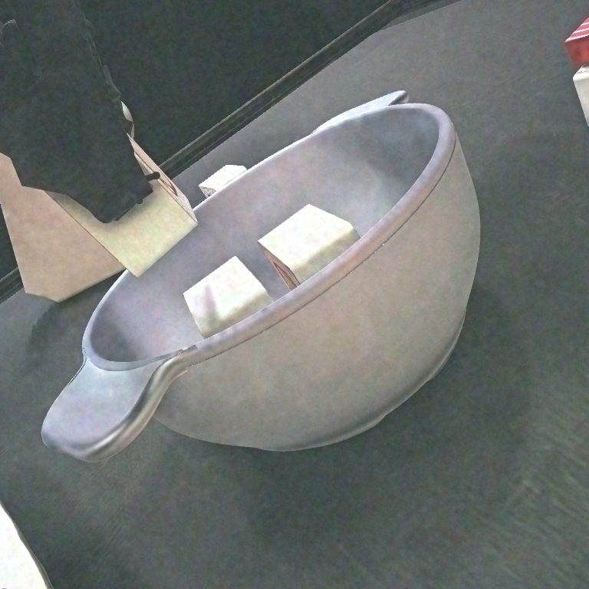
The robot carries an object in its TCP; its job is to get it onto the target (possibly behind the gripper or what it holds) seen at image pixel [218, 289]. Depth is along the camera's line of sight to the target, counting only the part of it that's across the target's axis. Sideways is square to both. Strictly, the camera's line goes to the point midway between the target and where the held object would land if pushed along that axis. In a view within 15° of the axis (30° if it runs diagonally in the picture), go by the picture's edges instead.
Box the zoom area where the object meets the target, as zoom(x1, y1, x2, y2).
zoom(110, 50, 460, 400)
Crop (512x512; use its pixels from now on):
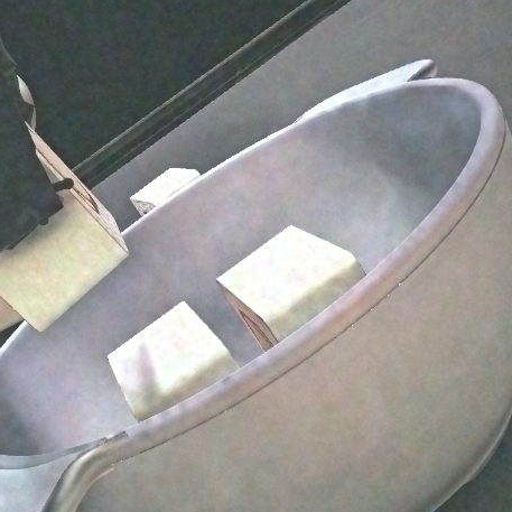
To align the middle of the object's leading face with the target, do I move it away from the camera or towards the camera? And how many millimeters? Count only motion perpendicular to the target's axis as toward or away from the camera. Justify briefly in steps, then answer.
Lower end at (173, 296), target at (159, 350)
Gap along the axis ≈ 6.4 mm
Pushed straight on, it lands at (190, 320)
Its miss has a component of 5.9 px away from the camera
Scale that way ≈ 1.66 px/mm
Offset = 5.9 / 1.66 = 3.6 mm
Answer: Towards, 3.6 mm
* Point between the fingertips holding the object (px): (30, 219)
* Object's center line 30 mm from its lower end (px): (69, 184)
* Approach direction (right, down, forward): [0.51, 0.75, 0.42]
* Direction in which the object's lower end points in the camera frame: [0.61, 0.67, 0.42]
